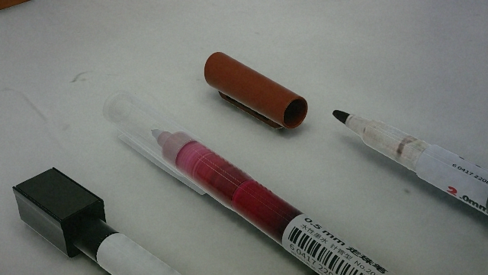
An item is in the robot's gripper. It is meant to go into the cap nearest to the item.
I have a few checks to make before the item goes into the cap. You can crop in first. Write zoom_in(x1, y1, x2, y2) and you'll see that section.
zoom_in(250, 30, 440, 220)
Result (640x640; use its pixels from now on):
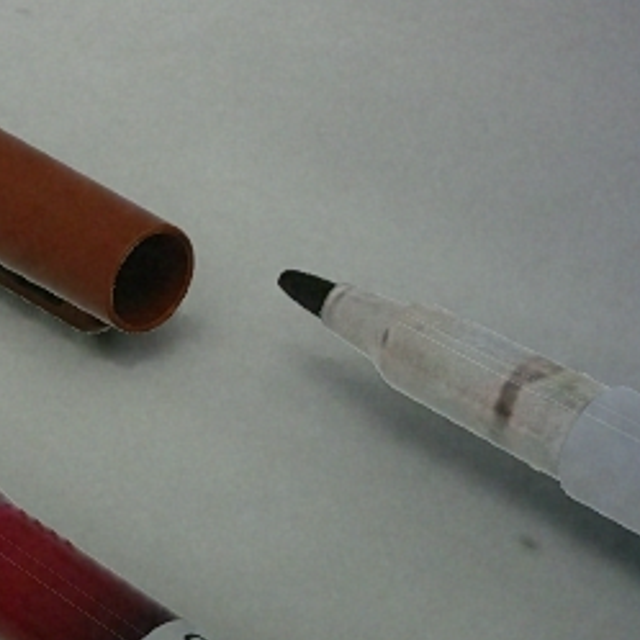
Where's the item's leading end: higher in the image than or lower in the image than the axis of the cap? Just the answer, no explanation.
higher
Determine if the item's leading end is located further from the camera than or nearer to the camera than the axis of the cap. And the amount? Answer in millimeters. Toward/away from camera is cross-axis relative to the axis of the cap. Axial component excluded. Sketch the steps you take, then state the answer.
Leading end at (281, 276), cap at (152, 280)
Gap along the axis ≈ 8.9 mm
Pushed straight in, it lands at (214, 241)
Its miss has a component of 35.4 px further from the camera
Scale that way ≈ 6.96 px/mm
Offset = 35.4 / 6.96 = 5.1 mm
Answer: further, 5.1 mm
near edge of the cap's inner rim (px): (123, 265)
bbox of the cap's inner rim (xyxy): [115, 234, 189, 327]
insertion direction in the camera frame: [-0.62, -0.39, 0.68]
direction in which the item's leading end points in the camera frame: [-0.62, -0.39, 0.68]
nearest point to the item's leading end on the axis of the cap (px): (218, 317)
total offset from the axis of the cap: 7.8 mm
